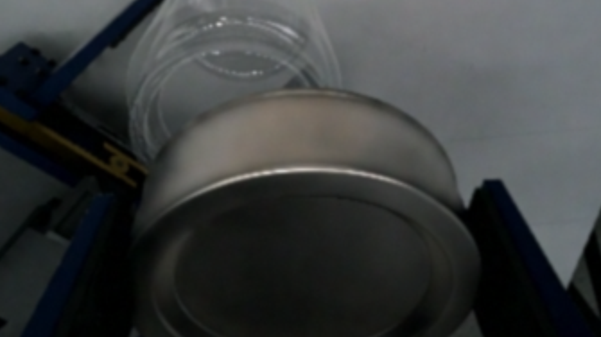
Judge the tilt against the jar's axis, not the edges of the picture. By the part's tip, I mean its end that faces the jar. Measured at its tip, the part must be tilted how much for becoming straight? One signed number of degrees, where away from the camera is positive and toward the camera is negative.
+2°
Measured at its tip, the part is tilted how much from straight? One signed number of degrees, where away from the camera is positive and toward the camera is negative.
-2°
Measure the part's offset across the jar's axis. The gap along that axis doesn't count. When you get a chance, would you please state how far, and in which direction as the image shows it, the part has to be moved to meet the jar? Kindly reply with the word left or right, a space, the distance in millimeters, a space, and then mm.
left 18 mm
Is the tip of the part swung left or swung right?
It's swung right.
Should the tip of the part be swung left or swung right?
It should be swung left.
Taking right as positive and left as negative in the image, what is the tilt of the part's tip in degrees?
4°
